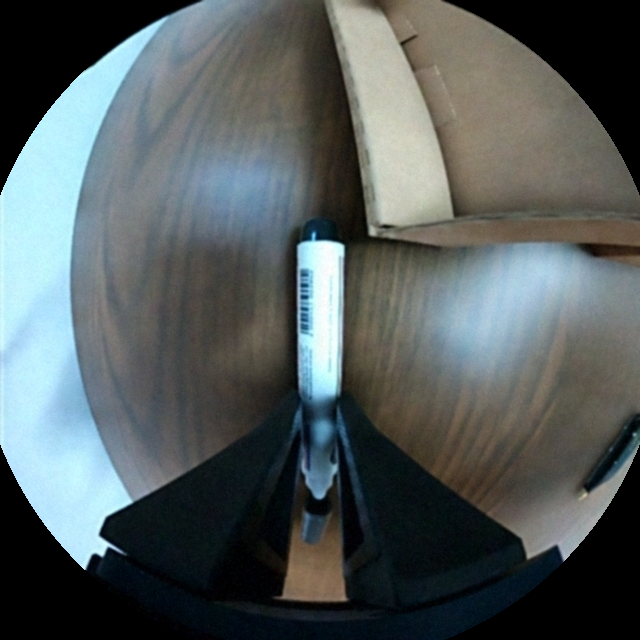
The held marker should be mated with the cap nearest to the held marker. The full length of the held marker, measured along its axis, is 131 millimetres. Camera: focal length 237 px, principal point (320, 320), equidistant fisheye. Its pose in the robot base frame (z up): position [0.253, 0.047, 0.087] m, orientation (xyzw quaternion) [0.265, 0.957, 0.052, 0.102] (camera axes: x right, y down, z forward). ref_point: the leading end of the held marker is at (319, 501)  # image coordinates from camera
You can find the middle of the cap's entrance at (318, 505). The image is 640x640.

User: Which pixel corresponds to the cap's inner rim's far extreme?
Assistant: (320, 496)
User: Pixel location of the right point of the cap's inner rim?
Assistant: (330, 507)
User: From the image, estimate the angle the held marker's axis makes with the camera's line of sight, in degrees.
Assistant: 37°
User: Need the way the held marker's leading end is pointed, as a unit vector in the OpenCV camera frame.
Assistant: [-0.01, 0.99, 0.16]
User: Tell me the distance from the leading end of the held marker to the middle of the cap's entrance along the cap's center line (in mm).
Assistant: 1.5 mm
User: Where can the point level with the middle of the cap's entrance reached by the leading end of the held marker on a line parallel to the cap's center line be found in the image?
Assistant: (318, 503)
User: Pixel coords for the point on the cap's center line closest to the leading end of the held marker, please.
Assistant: (318, 504)
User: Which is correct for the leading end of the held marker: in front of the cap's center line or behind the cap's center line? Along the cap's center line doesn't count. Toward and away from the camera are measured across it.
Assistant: behind
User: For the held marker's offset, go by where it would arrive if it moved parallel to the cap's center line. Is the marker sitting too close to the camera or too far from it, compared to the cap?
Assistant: Too far
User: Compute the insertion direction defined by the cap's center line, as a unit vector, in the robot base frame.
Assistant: [0.62, 0.78, 0.00]
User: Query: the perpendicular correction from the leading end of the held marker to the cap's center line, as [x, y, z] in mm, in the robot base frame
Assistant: [0.0, 0.0, 1.6]
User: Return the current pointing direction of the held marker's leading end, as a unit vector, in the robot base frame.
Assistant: [0.53, 0.85, 0.00]
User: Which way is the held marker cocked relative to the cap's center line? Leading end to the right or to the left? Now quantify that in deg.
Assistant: right, 6°
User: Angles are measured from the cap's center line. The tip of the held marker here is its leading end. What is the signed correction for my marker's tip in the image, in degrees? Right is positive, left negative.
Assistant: -6°
